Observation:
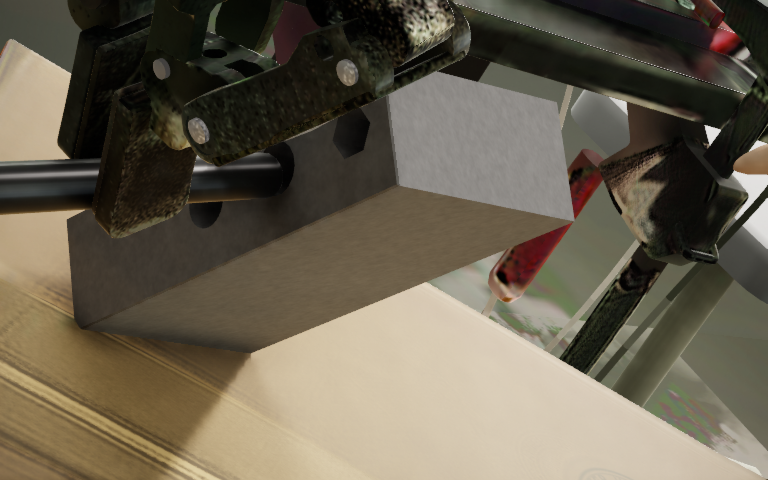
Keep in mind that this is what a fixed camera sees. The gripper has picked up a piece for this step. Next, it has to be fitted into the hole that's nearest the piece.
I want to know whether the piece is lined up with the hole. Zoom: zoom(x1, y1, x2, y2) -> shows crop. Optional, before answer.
zoom(150, 90, 340, 280)
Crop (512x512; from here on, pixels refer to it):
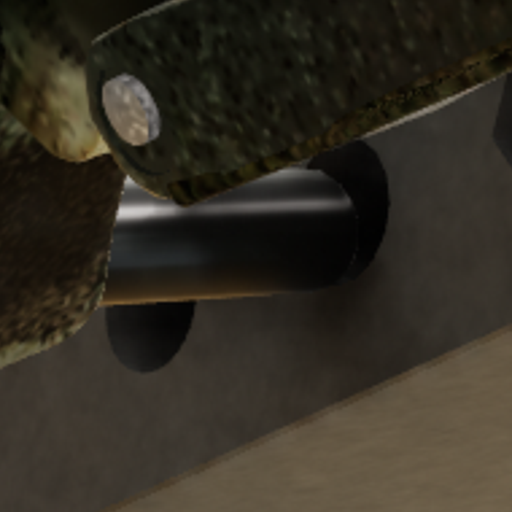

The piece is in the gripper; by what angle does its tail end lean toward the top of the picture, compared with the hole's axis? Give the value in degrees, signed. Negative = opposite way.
-8

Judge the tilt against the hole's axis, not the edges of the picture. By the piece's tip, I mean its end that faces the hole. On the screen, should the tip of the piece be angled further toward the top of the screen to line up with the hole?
No

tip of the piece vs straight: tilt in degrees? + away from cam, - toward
+15°

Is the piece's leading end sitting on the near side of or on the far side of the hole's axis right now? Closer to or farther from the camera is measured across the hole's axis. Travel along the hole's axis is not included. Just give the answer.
Far side

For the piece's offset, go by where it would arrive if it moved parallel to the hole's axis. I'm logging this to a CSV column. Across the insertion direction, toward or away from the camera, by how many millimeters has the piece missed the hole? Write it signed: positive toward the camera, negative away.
-0.9
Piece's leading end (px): (319, 230)
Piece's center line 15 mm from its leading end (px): (214, 235)
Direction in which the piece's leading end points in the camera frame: [0.55, -0.05, 0.83]
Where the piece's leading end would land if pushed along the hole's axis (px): (329, 231)
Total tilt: 17°
